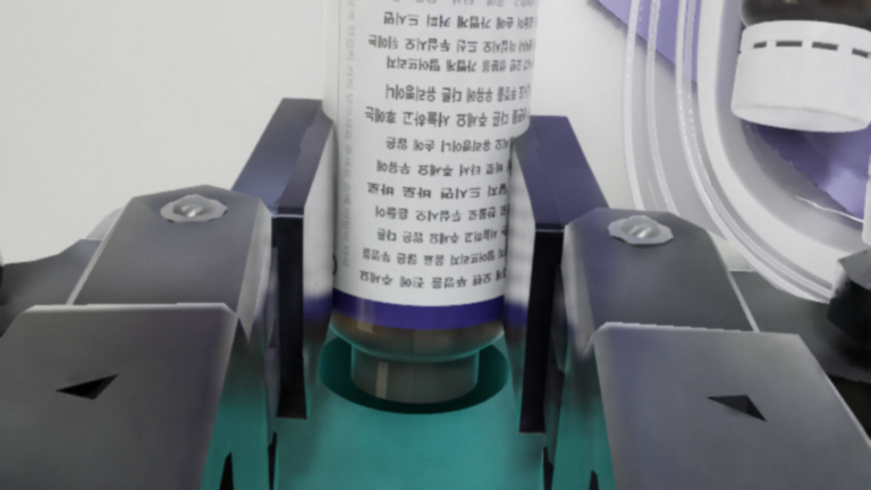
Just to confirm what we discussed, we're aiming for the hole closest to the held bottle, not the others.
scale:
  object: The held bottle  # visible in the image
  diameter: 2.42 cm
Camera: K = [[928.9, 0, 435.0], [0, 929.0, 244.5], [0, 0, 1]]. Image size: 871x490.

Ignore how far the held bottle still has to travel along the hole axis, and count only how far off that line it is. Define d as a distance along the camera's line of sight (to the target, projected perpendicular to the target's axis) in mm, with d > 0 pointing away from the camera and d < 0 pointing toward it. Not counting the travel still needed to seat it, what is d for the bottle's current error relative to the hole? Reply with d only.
-5
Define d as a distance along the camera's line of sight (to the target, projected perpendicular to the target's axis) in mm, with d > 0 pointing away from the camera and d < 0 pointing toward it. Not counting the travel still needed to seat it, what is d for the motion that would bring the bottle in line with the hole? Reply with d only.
5
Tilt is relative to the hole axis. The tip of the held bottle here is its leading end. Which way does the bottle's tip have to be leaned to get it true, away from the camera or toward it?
Away
